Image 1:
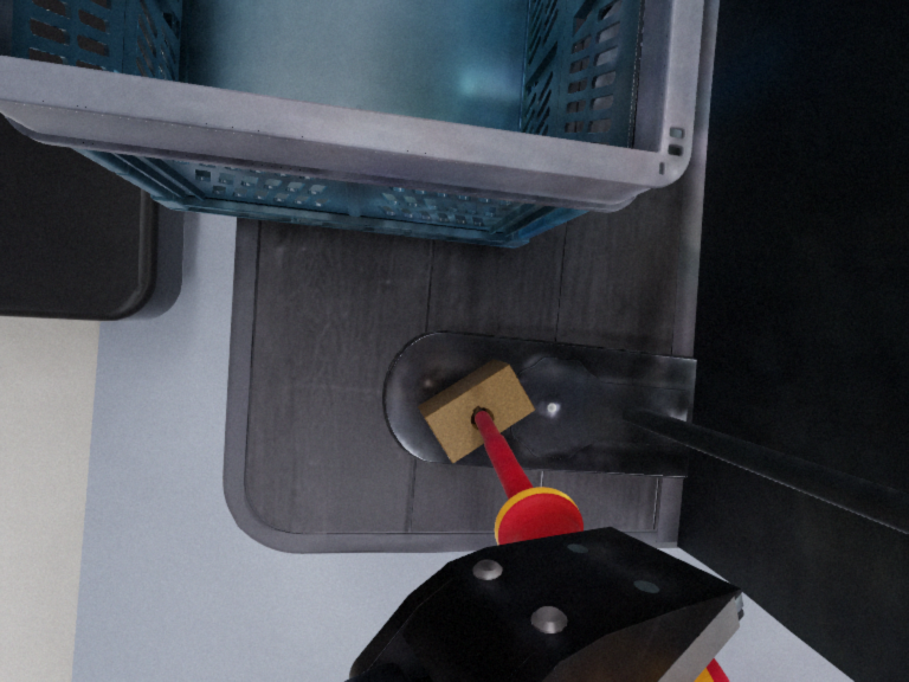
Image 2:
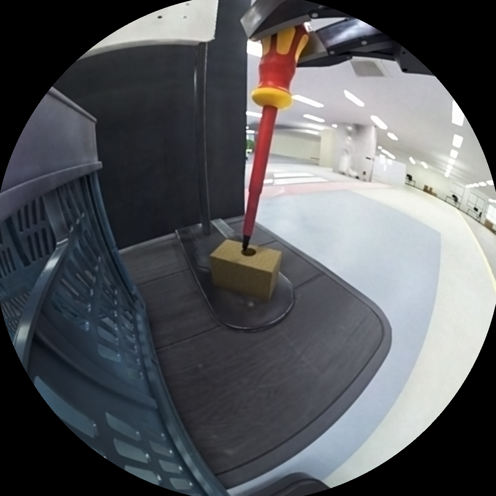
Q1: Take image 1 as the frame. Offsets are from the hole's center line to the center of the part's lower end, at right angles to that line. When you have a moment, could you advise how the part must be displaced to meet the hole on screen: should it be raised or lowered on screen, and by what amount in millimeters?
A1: Lowered, 7.5 mm
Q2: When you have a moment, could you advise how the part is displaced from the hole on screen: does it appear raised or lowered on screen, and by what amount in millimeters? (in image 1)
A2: Raised, 7.5 mm
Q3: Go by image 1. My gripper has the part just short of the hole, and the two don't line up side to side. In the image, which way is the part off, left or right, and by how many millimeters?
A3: Left, 4.7 mm
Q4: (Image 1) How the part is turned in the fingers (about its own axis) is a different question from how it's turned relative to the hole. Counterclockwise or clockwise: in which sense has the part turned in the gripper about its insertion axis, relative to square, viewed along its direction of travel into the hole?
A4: Counterclockwise
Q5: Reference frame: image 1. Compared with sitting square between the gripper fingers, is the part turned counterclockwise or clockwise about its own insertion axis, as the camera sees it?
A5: Counterclockwise
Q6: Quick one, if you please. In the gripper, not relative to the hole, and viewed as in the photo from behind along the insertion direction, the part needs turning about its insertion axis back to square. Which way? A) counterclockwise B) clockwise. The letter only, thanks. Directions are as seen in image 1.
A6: B
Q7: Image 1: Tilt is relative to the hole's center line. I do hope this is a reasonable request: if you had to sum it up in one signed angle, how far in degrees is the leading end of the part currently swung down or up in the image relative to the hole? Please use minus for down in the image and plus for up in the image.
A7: +8°
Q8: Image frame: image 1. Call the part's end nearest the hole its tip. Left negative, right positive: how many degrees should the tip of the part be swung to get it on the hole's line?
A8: -4°
